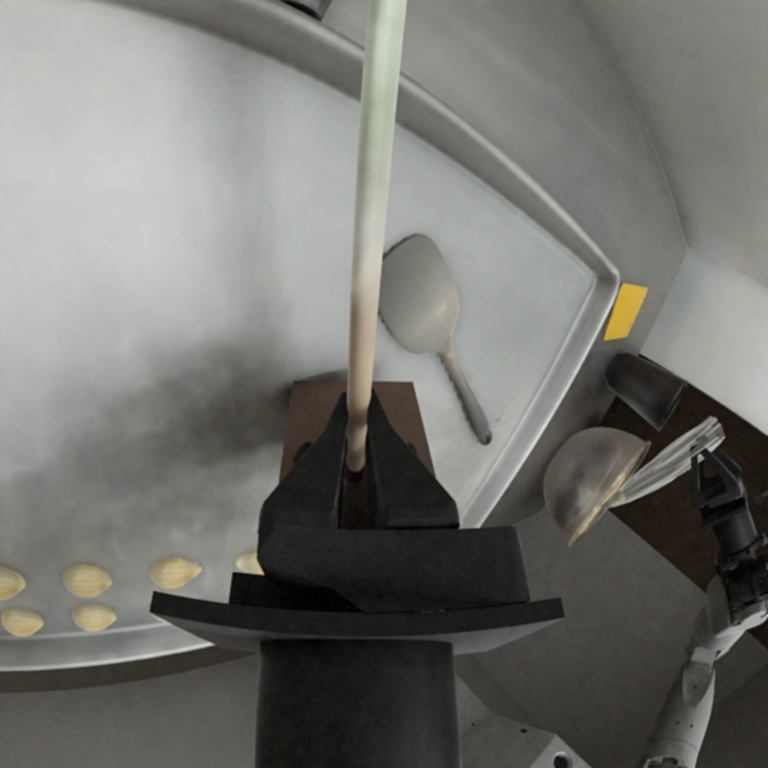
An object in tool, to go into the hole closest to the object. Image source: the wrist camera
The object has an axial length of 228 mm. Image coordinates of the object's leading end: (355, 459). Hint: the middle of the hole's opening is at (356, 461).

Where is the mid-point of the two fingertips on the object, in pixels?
(357, 399)
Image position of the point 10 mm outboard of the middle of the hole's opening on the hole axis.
(356, 446)
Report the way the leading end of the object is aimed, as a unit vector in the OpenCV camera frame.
[-0.08, 0.73, 0.68]
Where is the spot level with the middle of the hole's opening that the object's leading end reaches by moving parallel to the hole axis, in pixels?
(355, 461)
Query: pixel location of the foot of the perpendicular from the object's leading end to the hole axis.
(356, 459)
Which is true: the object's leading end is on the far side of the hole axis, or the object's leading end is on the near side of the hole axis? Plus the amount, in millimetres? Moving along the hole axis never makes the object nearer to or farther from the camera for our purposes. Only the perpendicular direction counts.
Far side, 0.2 mm
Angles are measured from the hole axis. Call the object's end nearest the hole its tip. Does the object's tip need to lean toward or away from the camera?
It needs to lean toward the camera.
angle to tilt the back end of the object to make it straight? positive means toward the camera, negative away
-7°
